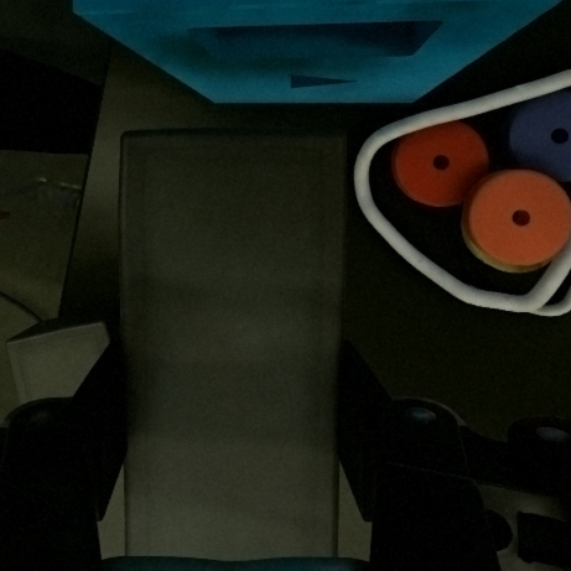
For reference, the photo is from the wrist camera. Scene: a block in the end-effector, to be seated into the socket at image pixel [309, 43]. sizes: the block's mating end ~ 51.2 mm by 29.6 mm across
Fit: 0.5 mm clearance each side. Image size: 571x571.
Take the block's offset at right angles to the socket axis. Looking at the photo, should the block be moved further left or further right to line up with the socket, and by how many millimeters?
Further right, 18 mm
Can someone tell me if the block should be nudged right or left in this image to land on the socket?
It should be nudged right.
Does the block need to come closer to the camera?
Yes.
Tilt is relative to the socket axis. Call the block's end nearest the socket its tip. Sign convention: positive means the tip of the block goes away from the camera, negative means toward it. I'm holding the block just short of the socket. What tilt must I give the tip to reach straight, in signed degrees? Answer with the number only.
4
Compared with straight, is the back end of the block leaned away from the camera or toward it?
Away from the camera
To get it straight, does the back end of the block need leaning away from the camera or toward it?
Toward the camera
